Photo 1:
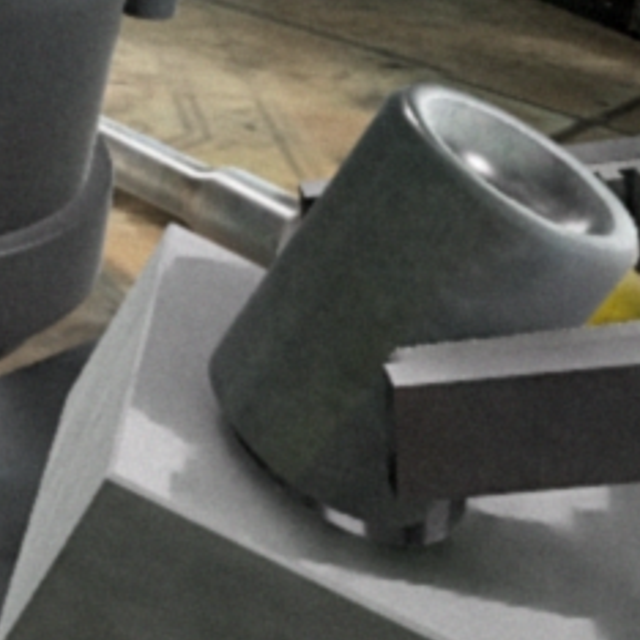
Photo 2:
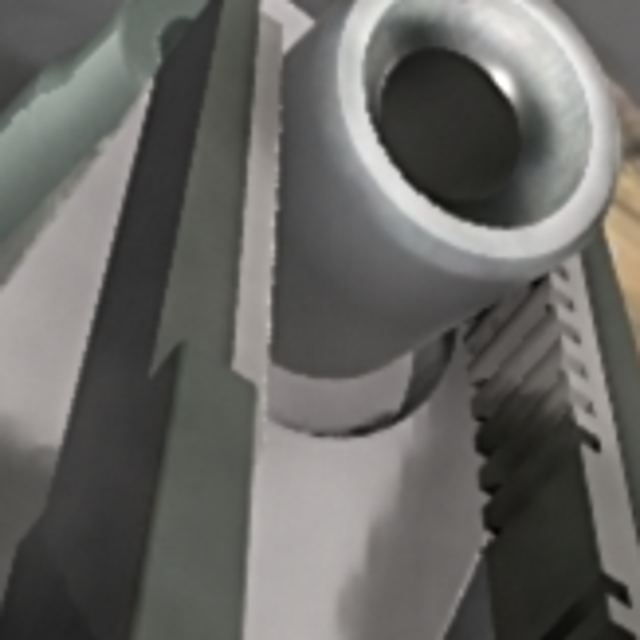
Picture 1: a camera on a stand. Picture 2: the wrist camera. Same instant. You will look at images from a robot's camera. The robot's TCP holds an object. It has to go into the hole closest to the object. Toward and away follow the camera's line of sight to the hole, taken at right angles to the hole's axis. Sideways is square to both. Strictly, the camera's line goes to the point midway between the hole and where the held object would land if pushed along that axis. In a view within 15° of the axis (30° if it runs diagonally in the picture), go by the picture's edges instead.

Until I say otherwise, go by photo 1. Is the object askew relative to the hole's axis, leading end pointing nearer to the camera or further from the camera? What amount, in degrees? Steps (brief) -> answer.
Leading end at (322, 425)
30 mm back along its center line: (490, 202)
If it were straight, that would be at (478, 205)
The difference has a component of 10.6 px further from the camera
At about 4.21 px/mm, that's 10.6 / 4.21 = 2.5 mm
Its tail end leans asin(2.5 / 30) = 5° that way, so its leading end points nearer to the camera
=> nearer, 5°
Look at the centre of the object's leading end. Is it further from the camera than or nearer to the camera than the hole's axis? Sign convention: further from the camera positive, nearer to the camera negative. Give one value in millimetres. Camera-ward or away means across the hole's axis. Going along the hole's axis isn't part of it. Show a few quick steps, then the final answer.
Photo 1: leading end at (322, 425), hole at (342, 433)
Photo 2: leading end at (314, 227), hole at (315, 273)
Let g be the gap along the axis, d the offset away from photo 1's camera, and s the offset to the right in photo 1
s ≈ -2.1 mm
In photo 1 it looks -0.5 mm out along the axis: 0.84 g + 0.54 d = -0.5
In photo 2 it looks -2.9 mm across the axis (right is positive): 0.99 d - 0.12 s = -2.9
Solving: g = 1.5 mm, d = -3.2 mm
=> -3.2
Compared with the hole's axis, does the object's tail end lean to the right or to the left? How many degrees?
right, 1°
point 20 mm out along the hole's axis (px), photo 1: (442, 294)
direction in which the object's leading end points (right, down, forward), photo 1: [-0.45, 0.79, 0.42]
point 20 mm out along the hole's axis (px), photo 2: (395, 188)
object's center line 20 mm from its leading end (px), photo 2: (402, 159)
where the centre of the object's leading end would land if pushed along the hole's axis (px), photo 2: (309, 233)
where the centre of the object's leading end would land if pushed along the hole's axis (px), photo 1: (315, 434)
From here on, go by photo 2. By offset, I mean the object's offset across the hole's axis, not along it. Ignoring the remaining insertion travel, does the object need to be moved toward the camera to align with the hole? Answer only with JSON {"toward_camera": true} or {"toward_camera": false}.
{"toward_camera": true}
